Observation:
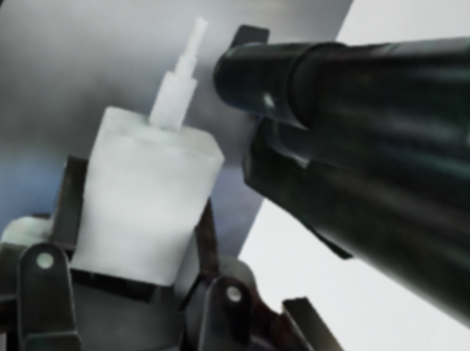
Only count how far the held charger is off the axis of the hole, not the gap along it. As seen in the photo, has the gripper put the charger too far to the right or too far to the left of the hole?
It has put it too far to the right.
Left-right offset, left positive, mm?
-1.5 mm
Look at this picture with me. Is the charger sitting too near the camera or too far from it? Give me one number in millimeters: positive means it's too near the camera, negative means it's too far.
+4.1 mm
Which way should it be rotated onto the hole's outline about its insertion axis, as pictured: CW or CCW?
CW
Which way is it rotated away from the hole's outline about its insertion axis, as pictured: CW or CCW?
CCW
